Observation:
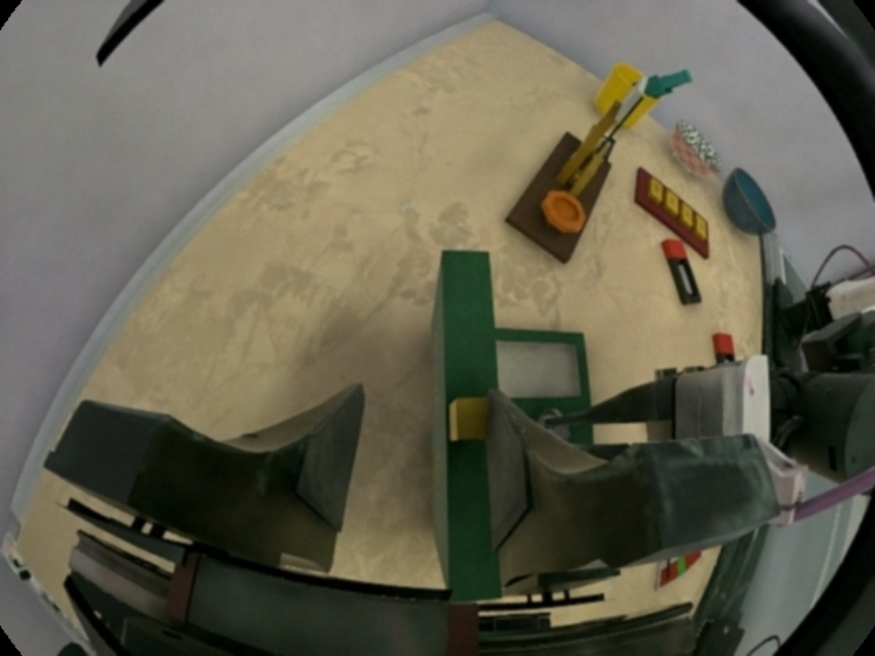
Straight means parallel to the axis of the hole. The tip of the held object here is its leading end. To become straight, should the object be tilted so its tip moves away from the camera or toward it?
It should be tilted so its tip moves toward the camera.

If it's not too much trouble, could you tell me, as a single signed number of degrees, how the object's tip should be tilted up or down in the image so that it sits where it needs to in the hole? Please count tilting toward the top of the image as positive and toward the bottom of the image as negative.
-4°

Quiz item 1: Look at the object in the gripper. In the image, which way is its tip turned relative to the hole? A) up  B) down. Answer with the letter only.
A

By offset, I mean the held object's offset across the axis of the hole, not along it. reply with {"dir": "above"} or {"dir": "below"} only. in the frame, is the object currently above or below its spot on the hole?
{"dir": "below"}

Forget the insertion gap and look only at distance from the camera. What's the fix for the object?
Move it away from the camera.

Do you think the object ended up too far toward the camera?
Yes
